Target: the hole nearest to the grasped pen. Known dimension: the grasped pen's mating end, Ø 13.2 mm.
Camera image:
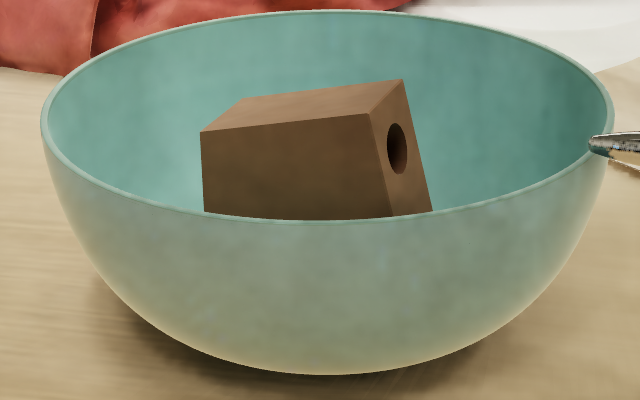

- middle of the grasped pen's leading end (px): [589, 143]
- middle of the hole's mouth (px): [397, 148]
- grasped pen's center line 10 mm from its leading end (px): [627, 147]
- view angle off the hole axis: 67°
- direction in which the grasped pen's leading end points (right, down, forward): [-0.91, -0.11, 0.40]
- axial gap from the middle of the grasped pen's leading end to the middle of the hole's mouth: 53.7 mm
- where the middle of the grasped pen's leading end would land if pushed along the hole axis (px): [403, 160]
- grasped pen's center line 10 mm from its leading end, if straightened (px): [626, 140]

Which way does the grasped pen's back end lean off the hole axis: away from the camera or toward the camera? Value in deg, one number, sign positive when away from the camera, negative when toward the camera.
1

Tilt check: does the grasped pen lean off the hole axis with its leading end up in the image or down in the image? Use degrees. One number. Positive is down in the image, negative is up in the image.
-11

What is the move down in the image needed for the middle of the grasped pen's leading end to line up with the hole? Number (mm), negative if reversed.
-3.5

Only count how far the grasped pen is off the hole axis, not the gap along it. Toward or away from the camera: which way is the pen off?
Away from the camera
